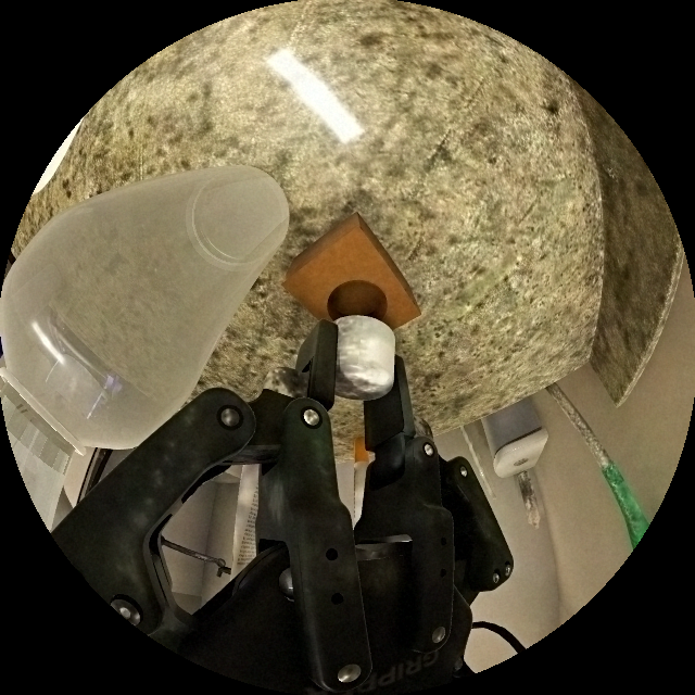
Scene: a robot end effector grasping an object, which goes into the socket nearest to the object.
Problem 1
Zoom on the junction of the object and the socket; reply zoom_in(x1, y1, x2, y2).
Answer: zoom_in(260, 240, 450, 430)
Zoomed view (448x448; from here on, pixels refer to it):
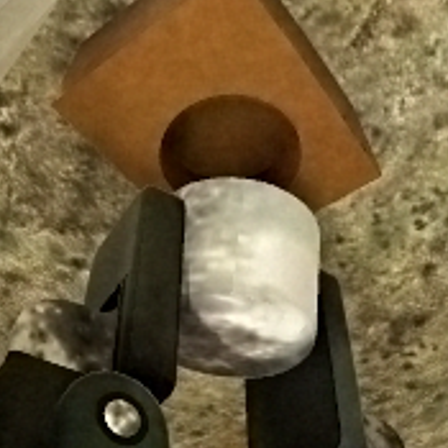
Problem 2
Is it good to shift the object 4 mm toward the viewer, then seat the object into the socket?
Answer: Not yet. That move goes the wrong way. Swing the object's back end 8.7° to the right and 11.6° toward the viewer, pivoting on its leading end. Move the object 4 mm away from the viewer. Then guide it straight in.
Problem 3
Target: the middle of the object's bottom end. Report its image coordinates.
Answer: [237, 233]
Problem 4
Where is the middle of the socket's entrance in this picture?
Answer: [230, 157]
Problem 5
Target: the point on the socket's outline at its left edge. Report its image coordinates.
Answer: [159, 162]
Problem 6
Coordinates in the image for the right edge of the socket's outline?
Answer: [301, 153]
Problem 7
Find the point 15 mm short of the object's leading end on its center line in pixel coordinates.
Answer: [227, 307]
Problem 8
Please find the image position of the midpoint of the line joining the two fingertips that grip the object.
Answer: [216, 266]
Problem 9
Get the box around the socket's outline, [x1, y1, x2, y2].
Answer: [159, 94, 301, 212]
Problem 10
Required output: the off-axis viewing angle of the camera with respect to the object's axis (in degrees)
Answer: 53.1
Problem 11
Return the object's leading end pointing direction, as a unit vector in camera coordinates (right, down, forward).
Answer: [0.13, -0.81, 0.57]
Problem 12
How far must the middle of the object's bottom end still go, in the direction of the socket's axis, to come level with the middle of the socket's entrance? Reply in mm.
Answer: 30 mm
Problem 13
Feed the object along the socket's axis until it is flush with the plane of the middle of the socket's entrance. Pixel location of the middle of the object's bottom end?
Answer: [231, 142]
